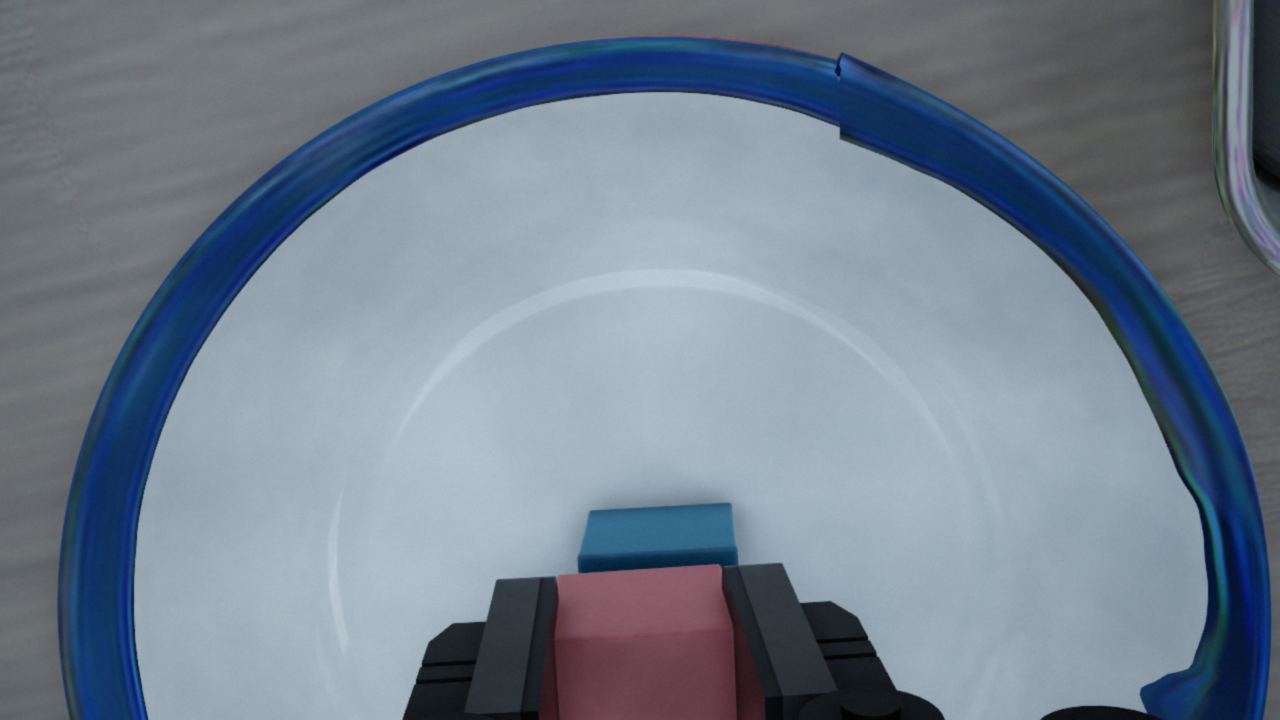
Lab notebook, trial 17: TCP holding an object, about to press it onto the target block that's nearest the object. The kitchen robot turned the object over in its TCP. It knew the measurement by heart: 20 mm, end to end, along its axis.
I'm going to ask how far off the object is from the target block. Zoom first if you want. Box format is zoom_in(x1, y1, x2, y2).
zoom_in(350, 320, 750, 720)
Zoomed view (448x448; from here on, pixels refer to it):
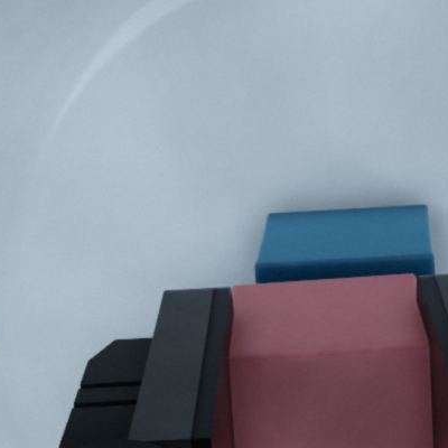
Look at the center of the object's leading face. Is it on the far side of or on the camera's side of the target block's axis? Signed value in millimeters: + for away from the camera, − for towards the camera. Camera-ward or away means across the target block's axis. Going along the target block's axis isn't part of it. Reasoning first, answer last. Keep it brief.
Leading end at (328, 363), target block at (349, 345)
Gap along the axis ≈ 3.0 mm
Pushed straight on, it lands at (329, 352)
Its miss has a component of 8.4 px away from the camera
Scale that way ≈ 8.37 px/mm
Offset = 8.4 / 8.37 = 1.0 mm
Answer: 1.0
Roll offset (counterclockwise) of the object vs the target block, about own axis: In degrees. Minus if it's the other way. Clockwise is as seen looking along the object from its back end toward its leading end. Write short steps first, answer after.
Across its leading end, its midline runs from (237, 369) to (419, 356)
Matched to the target block, that would run from (237, 369) to (419, 356)
So it's rolled about 0°
Answer: 0
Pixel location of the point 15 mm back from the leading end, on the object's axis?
(332, 421)
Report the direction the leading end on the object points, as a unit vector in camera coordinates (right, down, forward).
[-0.02, -0.19, 0.98]
